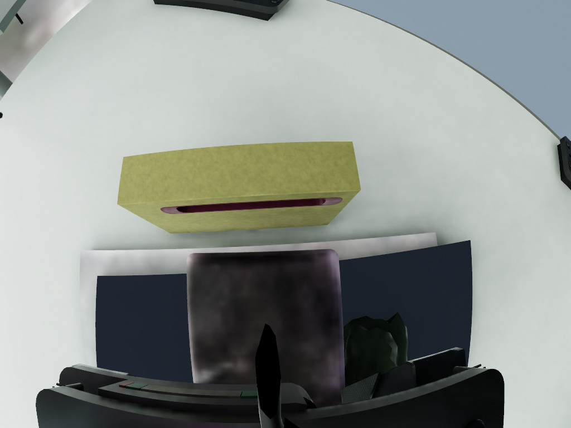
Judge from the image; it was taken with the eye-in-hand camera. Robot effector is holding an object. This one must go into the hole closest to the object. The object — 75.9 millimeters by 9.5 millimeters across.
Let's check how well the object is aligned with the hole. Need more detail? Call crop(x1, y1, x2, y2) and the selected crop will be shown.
crop(130, 90, 430, 390)
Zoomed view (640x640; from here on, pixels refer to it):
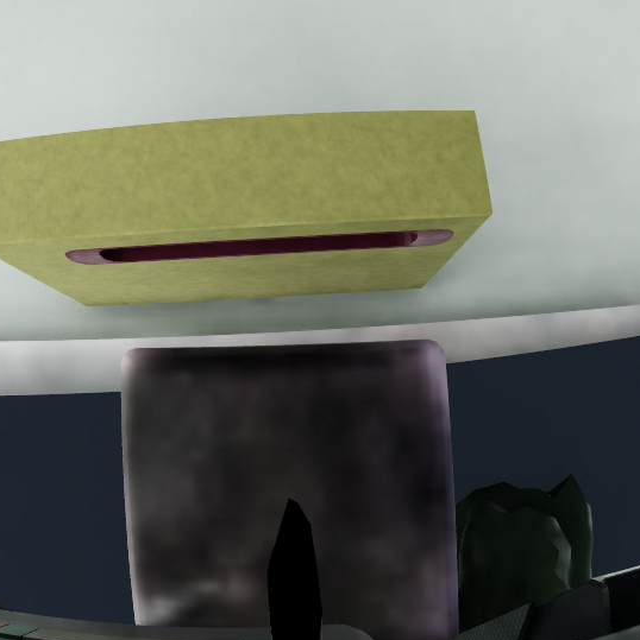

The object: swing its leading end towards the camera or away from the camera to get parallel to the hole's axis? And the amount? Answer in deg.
0°

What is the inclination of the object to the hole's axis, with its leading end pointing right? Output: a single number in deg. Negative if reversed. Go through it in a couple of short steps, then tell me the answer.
Leading end at (281, 345)
30 mm back along its center line: (287, 474)
If it were straight, that would be at (290, 474)
The difference has a component of 2.6 px left
At about 4.42 px/mm, that's 2.6 / 4.42 = 0.6 mm
Its back end leans asin(0.6 / 30) = 1° that way, so its leading end points right
Final answer: 1

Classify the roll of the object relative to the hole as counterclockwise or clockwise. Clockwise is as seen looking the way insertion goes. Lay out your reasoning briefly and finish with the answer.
Across its leading end, its midline runs from (126, 348) to (437, 337)
Matched to the hole, that would run from (127, 348) to (438, 337)
So it's rolled about 2° clockwise
Final answer: Clockwise
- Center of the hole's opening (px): (256, 247)
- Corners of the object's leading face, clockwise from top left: (121, 346), (441, 335), (433, 340), (130, 350)
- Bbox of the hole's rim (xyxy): [93, 231, 421, 262]
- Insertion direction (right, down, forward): [-0.07, -0.97, 0.25]
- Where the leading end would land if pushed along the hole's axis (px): (276, 246)
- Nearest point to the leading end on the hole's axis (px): (260, 346)
